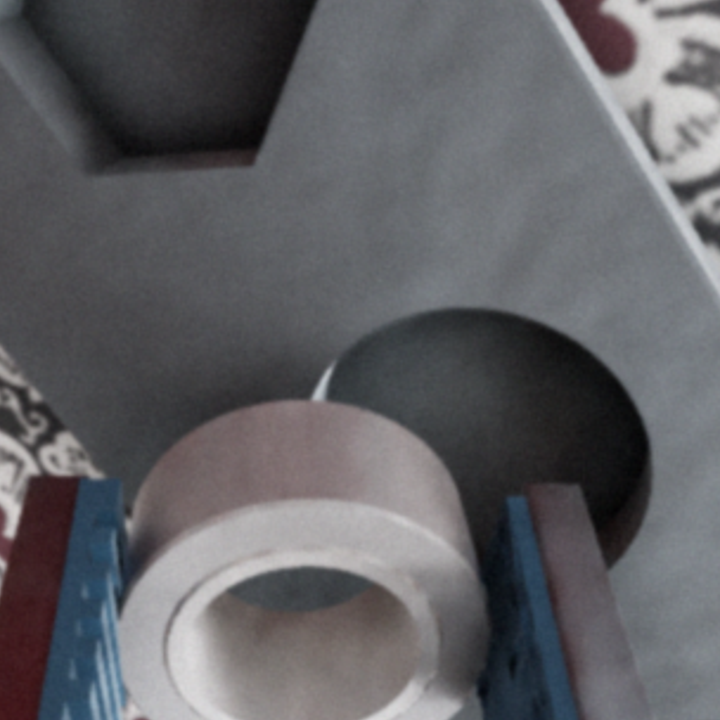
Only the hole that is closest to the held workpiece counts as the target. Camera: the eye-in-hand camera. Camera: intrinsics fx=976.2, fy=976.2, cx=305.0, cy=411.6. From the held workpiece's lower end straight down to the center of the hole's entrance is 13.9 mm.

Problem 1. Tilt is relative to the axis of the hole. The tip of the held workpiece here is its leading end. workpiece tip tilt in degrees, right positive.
-19
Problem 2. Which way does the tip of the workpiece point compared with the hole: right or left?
Left
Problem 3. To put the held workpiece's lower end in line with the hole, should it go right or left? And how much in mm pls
right, 16 mm
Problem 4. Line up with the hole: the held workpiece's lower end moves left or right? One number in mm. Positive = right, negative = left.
16
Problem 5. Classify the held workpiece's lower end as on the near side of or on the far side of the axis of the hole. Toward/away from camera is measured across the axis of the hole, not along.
far side
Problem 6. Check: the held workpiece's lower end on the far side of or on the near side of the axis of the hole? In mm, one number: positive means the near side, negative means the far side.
-9
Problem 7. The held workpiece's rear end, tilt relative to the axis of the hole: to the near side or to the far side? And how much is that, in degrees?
far side, 1 degree
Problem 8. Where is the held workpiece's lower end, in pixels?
(298, 537)
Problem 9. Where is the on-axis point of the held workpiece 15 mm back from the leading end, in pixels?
(302, 628)
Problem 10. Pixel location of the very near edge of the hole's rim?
(535, 320)
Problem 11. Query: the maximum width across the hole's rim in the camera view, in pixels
353 px
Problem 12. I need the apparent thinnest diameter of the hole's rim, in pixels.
300 px
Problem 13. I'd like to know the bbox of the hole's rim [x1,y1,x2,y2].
[302, 308, 652, 613]
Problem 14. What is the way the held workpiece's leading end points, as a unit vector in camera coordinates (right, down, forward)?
[-0.04, -0.54, 0.84]
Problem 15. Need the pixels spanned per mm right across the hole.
8.1
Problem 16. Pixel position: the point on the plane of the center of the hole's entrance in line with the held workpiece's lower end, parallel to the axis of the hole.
(327, 480)
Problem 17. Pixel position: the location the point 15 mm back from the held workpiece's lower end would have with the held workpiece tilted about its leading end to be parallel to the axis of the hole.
(258, 614)
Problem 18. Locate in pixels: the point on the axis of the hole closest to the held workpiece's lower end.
(452, 530)
